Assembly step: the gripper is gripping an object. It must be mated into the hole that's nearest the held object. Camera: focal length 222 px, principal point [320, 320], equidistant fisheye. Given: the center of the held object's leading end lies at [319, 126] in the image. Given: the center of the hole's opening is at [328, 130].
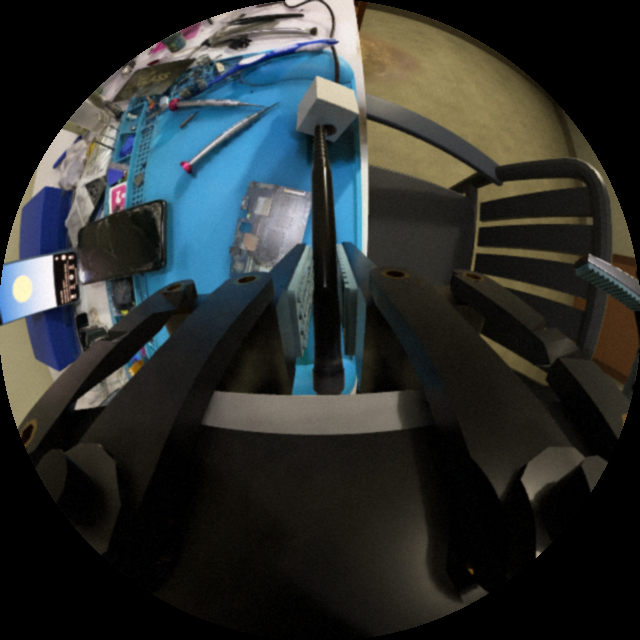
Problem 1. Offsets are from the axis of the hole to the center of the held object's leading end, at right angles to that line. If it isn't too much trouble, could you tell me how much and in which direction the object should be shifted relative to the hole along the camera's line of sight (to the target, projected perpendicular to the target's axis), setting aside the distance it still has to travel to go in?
6.5 mm away from the camera

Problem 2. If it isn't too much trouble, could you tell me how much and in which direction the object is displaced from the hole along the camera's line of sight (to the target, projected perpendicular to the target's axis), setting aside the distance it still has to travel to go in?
6.5 mm toward the camera

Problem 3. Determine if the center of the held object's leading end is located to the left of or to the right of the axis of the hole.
left

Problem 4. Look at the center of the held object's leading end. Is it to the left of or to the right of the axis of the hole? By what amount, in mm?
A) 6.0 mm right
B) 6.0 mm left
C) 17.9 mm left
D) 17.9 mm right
B

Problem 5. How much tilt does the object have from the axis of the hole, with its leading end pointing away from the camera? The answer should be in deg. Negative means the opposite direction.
-2

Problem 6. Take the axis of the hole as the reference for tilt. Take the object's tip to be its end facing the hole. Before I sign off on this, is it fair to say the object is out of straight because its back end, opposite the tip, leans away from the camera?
Yes

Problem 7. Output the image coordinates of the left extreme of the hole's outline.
[319, 130]

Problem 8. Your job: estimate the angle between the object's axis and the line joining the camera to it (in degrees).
42 degrees

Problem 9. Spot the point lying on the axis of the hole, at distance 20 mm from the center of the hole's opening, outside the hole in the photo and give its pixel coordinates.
[329, 147]

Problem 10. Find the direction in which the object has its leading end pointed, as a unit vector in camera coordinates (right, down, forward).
[-0.03, -1.00, -0.03]

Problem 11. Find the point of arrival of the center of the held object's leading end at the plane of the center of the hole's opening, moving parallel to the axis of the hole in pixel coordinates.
[319, 124]
